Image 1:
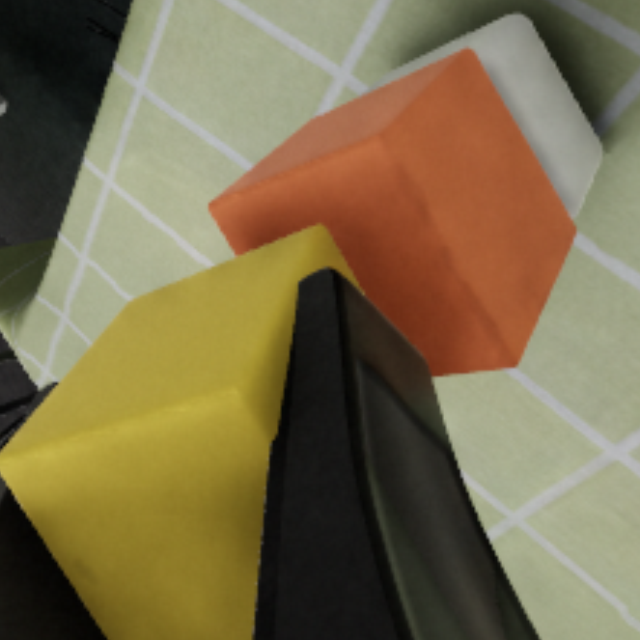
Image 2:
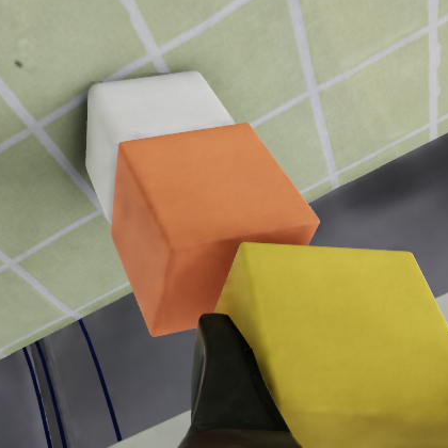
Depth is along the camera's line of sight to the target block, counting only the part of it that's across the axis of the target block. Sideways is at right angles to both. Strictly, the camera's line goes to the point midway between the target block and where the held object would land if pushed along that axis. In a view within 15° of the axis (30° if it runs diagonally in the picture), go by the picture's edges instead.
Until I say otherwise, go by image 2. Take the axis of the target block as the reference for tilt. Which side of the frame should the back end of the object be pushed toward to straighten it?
Right
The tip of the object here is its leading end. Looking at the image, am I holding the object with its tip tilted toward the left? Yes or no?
No
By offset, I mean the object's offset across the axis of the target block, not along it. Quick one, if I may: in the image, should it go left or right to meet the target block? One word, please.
left
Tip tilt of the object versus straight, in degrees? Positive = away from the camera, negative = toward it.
+10°
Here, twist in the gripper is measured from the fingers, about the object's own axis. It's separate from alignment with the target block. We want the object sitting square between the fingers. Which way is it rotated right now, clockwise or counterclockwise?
Right now it's rotated clockwise, by 3°.
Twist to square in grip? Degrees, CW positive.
-3°
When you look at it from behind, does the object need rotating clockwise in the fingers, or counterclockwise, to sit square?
counterclockwise
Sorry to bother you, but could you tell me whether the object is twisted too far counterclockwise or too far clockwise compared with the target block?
Clockwise
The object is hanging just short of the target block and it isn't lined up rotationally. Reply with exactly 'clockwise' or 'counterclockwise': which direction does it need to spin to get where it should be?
counterclockwise
